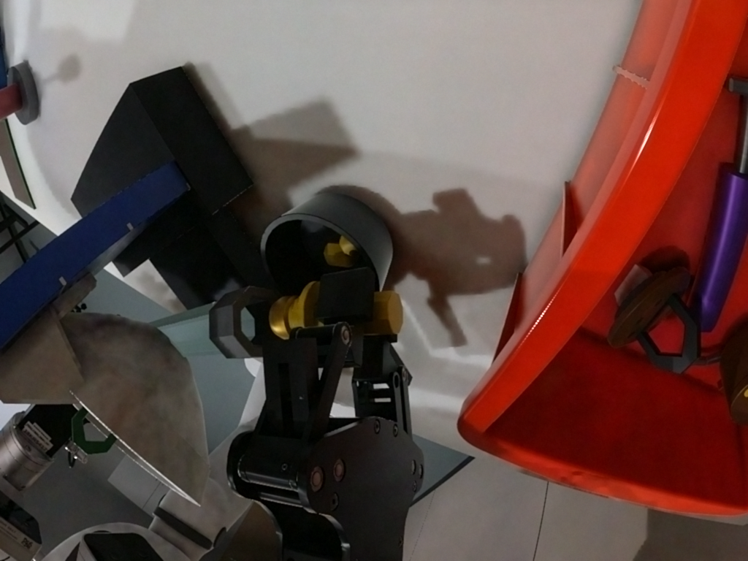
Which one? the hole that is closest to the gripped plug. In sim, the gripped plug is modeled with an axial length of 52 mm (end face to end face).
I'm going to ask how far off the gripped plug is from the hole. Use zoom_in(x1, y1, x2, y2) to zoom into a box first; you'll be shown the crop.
zoom_in(180, 180, 390, 390)
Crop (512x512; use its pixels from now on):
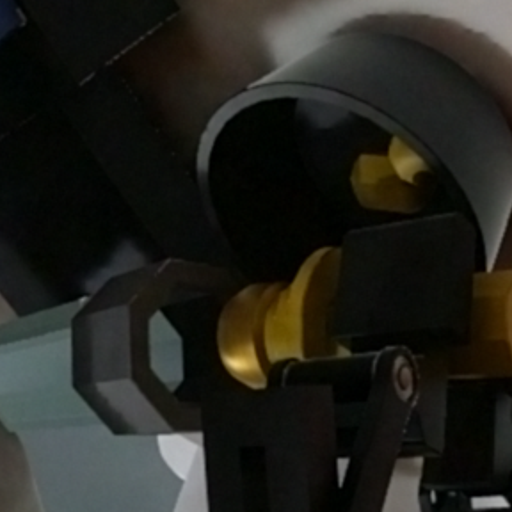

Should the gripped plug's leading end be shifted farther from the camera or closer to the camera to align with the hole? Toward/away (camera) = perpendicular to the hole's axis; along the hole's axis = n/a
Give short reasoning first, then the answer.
Leading end at x=243, y=337, hole at x=200, y=345
Gap along the axis ≈ 3.1 mm
Pushed straight in, it lands at x=232, y=339
Its miss has a component of 33.0 px farther from the camera
Scale that way ≈ 4.5 px/mm
Offset = 33.0 / 4.5 = 7.3 mm
=> Closer

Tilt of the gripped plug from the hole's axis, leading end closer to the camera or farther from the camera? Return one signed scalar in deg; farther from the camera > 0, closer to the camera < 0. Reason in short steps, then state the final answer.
Leading end at x=243, y=337
30 mm back along its center line: x=394, y=330
If it were straight, that would be at x=369, y=313
The difference has a component of 25.6 px farther from the camera
At about 4.31 px/mm, that's 25.6 / 4.31 = 5.9 mm
Its back end leans asin(5.9 / 30) = 11° that way, so its leading end points closer to the camera
=> -11

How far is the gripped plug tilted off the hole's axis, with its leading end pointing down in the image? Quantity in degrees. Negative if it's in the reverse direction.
-6
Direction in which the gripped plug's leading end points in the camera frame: [-0.91, 0.09, 0.40]
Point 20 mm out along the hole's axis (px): x=276, y=331
